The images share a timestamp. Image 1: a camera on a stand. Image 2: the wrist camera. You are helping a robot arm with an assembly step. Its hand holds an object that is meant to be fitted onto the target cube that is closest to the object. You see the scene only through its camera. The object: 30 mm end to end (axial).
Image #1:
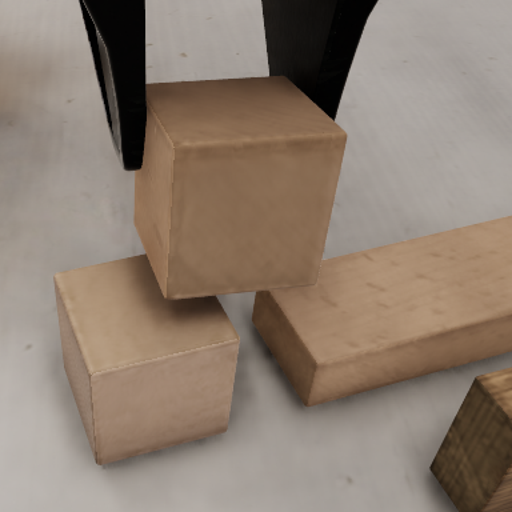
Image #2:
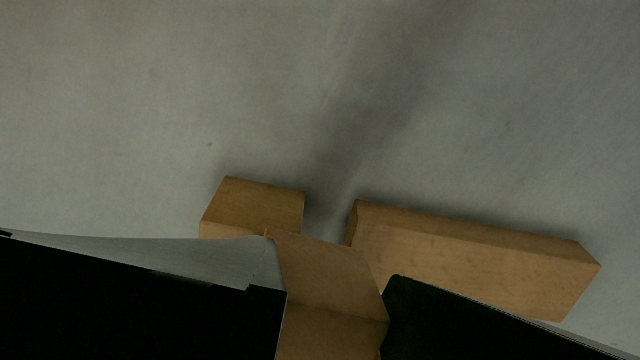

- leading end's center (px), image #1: (219, 254)
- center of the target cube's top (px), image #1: (142, 303)
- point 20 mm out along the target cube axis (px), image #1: (142, 221)
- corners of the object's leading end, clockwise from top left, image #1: (132, 224), (265, 213), (318, 287), (164, 302)
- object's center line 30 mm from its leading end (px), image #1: (235, 106)
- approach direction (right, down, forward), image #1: [0.03, 0.67, 0.74]
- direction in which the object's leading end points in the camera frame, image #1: [0.00, 0.78, 0.62]
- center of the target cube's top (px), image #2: (244, 268)
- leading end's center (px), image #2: (301, 280)
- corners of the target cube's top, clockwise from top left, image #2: (198, 220), (301, 239), (283, 310), (192, 295)
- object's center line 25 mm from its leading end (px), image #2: (305, 344)
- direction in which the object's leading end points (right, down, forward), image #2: [-0.09, -0.35, 0.93]
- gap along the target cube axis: 5 mm
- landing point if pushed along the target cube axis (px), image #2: (302, 269)
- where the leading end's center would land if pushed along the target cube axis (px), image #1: (218, 271)
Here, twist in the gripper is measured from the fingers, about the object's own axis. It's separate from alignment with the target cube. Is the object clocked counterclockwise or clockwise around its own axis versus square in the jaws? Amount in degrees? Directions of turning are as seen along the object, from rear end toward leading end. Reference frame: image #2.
clockwise, 1°
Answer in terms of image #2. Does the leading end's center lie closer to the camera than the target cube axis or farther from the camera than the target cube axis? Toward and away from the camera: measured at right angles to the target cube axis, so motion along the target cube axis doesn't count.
closer
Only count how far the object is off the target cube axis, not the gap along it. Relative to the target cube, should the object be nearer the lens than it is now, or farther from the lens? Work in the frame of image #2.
Farther
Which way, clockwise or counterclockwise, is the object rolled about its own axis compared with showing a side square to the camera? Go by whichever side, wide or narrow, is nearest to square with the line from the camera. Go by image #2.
clockwise
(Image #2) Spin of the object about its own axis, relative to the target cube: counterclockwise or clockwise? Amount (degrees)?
clockwise, 6°
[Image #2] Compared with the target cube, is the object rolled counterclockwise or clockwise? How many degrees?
clockwise, 6°
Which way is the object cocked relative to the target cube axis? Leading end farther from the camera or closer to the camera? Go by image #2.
farther
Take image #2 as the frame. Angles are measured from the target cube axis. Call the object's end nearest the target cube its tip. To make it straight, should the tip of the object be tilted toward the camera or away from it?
The tip should be tilted 8° toward the camera.
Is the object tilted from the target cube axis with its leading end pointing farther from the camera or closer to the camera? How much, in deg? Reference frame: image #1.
closer, 9°
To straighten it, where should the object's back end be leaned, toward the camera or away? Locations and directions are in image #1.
It should be leaned toward the camera.
